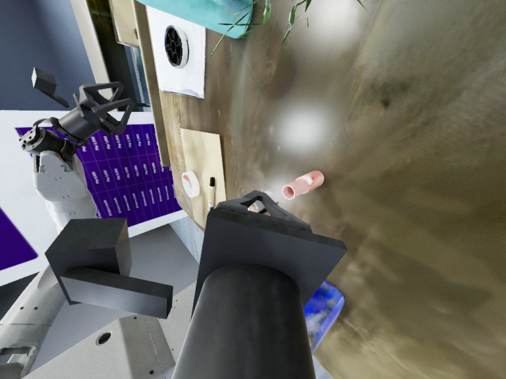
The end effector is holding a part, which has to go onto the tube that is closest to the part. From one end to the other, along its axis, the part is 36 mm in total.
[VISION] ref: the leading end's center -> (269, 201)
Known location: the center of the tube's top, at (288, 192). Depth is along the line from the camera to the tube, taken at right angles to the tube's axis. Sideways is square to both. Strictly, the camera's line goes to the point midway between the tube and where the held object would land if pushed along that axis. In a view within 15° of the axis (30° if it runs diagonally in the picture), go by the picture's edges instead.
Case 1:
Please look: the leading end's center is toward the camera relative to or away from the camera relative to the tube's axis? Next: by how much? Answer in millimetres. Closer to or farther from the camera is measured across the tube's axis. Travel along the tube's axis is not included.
away, 2 mm
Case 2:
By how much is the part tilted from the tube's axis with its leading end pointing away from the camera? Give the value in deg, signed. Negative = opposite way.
7.5
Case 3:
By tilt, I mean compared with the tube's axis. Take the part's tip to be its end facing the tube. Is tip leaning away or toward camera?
away
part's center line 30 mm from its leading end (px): (252, 209)
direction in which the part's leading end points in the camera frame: [0.65, -0.22, 0.73]
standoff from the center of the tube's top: 36 mm
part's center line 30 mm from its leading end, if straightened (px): (250, 210)
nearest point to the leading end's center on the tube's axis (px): (270, 201)
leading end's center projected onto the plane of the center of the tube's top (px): (287, 192)
